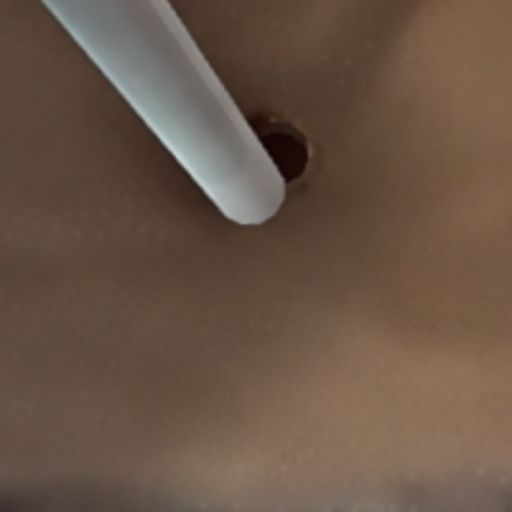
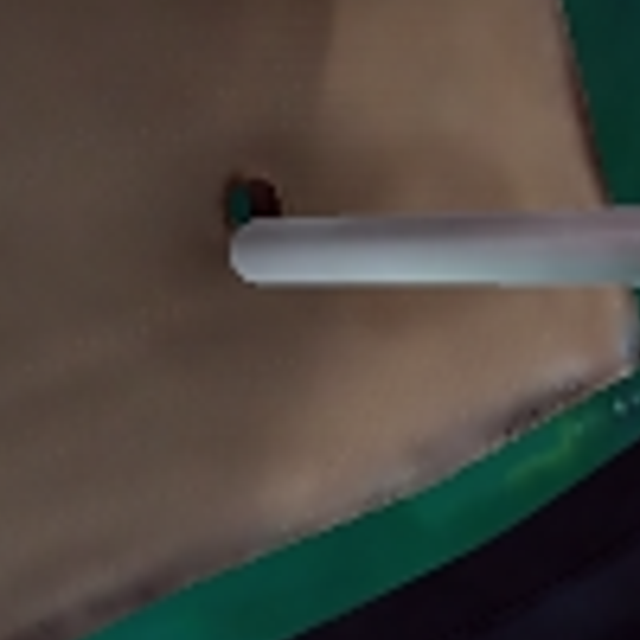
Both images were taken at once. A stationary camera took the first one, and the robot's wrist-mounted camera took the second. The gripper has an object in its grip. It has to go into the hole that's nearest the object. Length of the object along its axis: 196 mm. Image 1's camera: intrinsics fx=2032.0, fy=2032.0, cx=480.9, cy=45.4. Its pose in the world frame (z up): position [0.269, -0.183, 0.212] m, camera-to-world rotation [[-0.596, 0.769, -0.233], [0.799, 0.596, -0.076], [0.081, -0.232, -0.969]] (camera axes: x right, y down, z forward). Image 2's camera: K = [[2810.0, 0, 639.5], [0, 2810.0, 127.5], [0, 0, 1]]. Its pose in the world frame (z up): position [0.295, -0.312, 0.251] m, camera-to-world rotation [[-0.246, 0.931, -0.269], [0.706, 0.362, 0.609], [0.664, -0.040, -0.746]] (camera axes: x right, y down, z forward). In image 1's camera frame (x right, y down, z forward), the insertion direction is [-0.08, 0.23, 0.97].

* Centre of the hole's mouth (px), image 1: (277, 153)
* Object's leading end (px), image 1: (252, 192)
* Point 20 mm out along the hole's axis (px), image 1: (271, 93)
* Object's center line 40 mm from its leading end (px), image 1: (135, 36)
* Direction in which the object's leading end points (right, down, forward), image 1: [0.04, 0.27, 0.96]
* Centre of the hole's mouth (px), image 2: (255, 207)
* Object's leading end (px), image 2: (253, 251)
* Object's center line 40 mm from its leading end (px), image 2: (537, 247)
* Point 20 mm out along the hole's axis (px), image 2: (414, 202)
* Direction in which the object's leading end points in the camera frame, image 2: [-0.57, 0.04, 0.82]
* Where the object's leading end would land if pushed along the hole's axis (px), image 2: (247, 251)
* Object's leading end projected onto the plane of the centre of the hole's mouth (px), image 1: (252, 194)

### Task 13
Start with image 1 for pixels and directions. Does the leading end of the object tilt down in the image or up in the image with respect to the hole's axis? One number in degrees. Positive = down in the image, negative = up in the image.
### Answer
2.0

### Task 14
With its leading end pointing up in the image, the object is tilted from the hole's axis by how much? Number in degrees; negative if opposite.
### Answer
-2.0

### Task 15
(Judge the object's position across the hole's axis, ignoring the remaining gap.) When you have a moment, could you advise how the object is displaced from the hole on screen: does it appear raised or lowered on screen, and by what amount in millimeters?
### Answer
Lowered, 3.0 mm

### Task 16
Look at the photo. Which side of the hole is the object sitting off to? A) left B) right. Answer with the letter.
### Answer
A

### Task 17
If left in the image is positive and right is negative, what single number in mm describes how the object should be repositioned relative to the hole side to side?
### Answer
-1.6 mm

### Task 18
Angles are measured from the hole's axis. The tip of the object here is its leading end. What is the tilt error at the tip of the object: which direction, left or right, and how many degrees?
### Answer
Right, 6.8°

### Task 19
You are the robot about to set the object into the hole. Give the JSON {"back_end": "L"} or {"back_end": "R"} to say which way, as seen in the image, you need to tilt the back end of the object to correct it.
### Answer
{"back_end": "R"}
